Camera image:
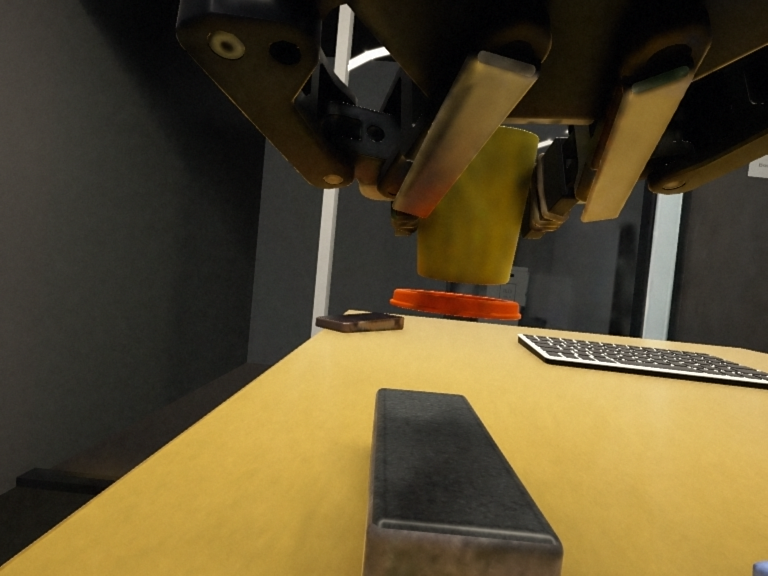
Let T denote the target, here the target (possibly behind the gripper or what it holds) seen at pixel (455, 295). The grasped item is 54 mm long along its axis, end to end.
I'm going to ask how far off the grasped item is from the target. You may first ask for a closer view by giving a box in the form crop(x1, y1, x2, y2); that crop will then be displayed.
crop(330, 130, 560, 360)
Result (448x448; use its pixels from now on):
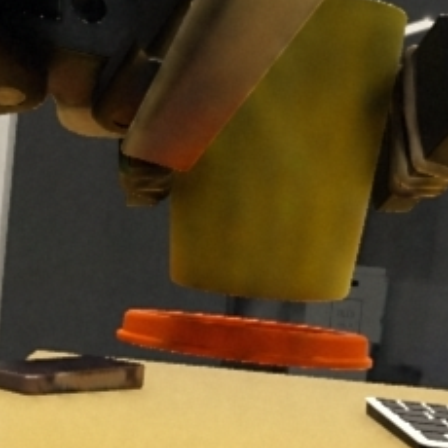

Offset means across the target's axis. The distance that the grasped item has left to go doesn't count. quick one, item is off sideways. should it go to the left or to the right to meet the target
to the left

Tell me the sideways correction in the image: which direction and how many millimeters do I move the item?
Left, 1.9 mm

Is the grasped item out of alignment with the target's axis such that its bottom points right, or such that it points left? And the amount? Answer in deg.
0 deg

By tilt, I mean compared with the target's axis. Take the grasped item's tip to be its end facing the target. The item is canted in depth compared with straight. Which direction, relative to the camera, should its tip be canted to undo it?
Toward the camera

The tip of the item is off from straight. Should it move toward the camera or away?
toward
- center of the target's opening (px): [244, 323]
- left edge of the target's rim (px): [149, 313]
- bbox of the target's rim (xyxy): [151, 313, 342, 334]
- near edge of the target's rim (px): [243, 327]
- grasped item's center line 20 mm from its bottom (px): [267, 190]
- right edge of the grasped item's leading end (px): [347, 296]
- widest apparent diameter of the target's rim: 192 px
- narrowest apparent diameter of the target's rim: 7 px
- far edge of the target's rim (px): [244, 320]
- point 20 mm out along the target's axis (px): [253, 227]
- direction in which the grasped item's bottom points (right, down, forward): [-0.08, 0.99, 0.15]
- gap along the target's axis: 7.5 mm
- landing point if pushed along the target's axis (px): [253, 324]
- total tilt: 7 deg
